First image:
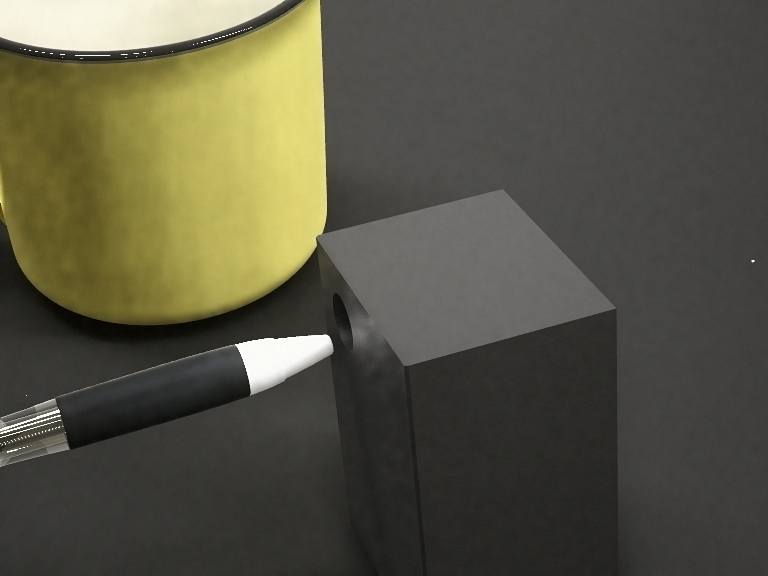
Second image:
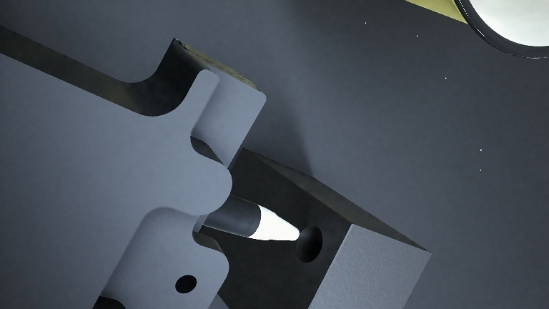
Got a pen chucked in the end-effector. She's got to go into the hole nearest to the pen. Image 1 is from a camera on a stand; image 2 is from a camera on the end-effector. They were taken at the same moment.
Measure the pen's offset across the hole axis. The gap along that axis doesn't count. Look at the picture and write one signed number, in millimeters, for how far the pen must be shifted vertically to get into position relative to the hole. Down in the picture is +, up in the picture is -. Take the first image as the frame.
-3 mm
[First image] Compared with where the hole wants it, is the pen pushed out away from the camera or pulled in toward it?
Pushed out
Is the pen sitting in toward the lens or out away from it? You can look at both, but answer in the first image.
out
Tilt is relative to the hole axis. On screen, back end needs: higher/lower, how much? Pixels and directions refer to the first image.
Higher, 1.6°
